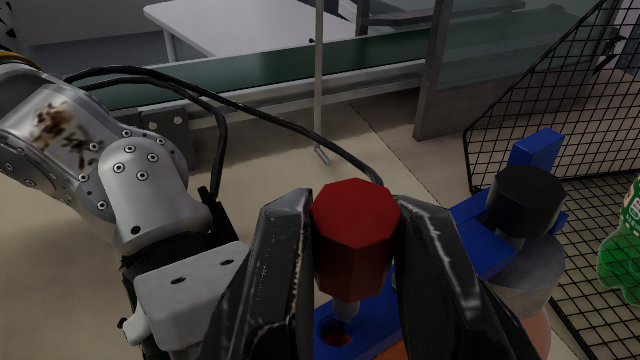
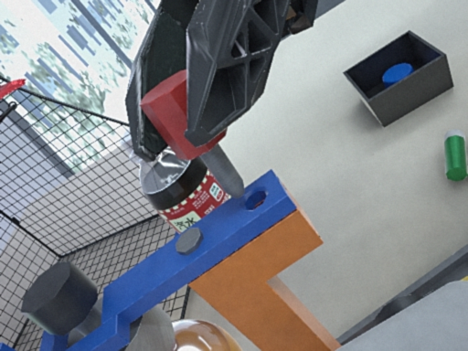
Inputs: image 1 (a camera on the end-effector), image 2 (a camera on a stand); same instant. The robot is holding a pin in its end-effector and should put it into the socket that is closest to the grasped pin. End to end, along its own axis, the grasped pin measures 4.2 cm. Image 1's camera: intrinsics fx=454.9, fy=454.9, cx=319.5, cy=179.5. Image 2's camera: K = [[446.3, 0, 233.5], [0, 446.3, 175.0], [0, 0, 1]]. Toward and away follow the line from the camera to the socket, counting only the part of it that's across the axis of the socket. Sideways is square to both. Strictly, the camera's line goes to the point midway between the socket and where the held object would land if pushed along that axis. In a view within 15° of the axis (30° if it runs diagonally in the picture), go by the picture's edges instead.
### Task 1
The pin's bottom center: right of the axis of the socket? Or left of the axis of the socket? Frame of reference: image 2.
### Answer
left
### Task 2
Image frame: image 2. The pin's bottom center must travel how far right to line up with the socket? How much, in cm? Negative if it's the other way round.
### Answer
0.27
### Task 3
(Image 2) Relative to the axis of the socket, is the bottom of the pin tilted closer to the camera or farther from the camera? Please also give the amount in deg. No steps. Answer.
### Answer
closer, 5 degrees
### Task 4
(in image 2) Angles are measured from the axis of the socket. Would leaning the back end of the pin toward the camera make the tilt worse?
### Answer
No
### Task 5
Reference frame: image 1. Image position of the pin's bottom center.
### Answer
[344, 314]
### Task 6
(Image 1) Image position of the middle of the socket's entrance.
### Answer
[336, 330]
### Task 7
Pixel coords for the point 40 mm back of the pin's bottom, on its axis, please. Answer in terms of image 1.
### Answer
[355, 215]
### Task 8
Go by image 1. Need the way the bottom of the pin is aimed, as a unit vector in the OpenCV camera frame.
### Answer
[-0.01, 0.70, 0.72]
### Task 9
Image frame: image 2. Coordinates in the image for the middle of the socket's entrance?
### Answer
[254, 198]
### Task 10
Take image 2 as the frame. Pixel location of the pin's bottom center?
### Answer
[239, 194]
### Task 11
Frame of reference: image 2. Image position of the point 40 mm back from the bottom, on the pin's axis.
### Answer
[169, 91]
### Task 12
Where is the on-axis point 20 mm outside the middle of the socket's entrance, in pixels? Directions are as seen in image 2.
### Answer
[219, 156]
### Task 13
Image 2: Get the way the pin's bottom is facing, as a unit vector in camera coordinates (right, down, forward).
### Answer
[0.51, 0.75, 0.42]
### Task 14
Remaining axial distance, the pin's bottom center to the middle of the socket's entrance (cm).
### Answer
0.46 cm
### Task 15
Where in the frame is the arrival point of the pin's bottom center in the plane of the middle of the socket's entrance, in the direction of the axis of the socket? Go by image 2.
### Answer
[247, 203]
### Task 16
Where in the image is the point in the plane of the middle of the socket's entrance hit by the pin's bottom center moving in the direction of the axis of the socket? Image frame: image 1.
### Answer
[343, 324]
